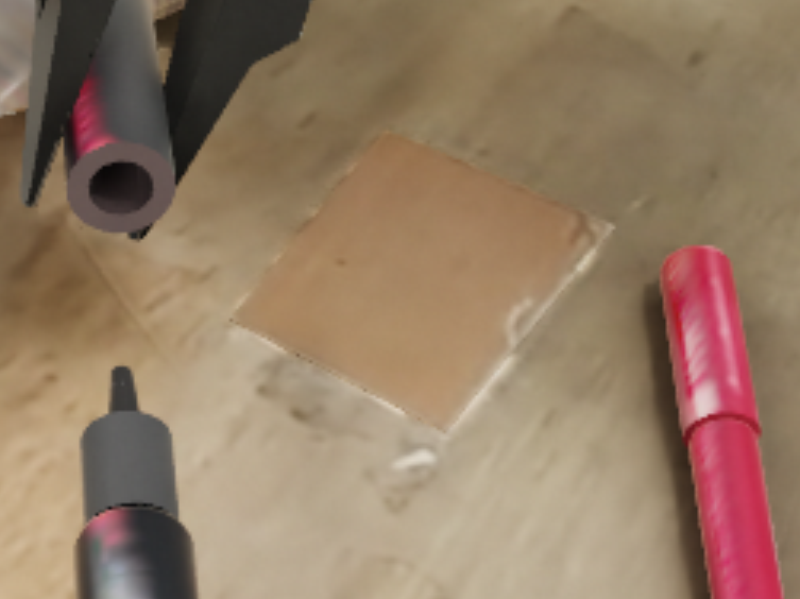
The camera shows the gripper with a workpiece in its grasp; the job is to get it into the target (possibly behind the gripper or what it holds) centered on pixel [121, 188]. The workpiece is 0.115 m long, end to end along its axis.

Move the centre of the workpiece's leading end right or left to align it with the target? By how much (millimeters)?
Right, 2 mm

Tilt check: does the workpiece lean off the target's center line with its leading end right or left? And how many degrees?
Right, 1.0°

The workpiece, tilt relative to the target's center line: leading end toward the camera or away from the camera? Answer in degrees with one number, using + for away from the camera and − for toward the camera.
-6.7

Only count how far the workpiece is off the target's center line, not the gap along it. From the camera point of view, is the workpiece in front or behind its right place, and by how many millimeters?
Behind, 7 mm

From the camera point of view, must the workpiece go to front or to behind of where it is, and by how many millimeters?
To front, 7 mm
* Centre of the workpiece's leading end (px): (121, 371)
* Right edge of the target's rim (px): (153, 184)
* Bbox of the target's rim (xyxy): [88, 161, 153, 214]
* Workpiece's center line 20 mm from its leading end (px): (129, 488)
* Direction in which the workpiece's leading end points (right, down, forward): [-0.02, -0.71, 0.71]
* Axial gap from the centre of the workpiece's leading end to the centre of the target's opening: 32 mm
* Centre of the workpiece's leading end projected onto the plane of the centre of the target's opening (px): (108, 230)
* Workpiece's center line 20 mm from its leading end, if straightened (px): (130, 474)
